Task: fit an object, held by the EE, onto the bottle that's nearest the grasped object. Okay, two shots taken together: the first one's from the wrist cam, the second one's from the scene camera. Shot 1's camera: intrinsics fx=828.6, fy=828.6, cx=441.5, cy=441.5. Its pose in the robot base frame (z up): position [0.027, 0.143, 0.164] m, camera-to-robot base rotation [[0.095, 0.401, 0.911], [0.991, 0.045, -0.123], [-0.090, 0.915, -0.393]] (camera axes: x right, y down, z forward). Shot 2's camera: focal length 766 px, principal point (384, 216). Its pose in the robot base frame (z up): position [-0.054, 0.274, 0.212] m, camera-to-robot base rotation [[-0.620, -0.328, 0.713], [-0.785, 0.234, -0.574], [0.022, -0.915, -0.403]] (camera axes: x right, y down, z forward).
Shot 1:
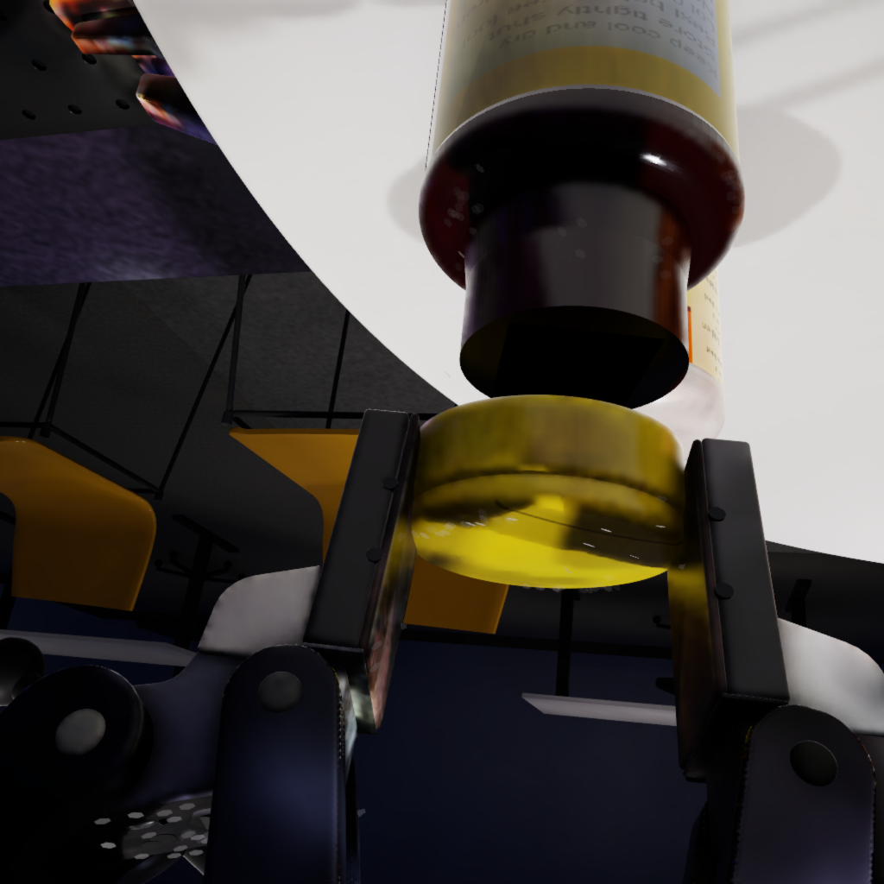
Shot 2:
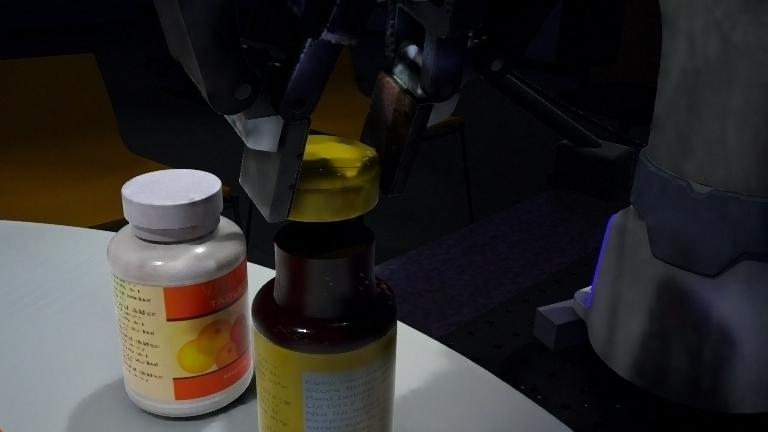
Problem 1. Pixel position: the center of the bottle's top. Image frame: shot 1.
(571, 367)
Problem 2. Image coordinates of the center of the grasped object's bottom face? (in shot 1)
(545, 457)
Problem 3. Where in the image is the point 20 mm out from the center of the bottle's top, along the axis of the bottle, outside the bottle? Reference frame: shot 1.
(567, 497)
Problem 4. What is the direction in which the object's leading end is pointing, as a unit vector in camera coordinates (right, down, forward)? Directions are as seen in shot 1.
[0.09, -0.91, 0.41]
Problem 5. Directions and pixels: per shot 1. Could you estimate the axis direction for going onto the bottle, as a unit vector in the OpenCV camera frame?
[0.09, -0.92, 0.39]
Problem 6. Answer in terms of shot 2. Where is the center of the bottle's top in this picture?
(324, 237)
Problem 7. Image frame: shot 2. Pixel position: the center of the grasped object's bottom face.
(318, 196)
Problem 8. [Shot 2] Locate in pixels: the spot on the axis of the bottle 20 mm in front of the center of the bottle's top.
(324, 179)
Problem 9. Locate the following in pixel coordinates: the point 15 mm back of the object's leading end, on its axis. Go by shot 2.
(318, 153)
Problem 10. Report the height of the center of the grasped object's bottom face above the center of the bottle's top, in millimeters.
11 mm
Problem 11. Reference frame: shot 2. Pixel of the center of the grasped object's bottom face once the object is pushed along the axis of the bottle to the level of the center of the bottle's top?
(318, 226)
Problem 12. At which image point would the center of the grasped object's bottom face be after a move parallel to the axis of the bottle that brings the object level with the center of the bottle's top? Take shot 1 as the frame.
(548, 392)
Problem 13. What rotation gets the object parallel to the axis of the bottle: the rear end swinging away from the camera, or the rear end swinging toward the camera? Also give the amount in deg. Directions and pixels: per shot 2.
away, 1°
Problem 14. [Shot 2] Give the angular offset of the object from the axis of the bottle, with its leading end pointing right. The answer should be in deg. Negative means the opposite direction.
0
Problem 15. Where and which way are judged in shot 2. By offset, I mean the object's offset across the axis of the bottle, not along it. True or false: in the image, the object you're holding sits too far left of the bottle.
True
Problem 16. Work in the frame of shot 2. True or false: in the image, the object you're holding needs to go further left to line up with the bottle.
False
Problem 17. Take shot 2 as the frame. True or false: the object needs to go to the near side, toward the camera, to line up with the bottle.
True
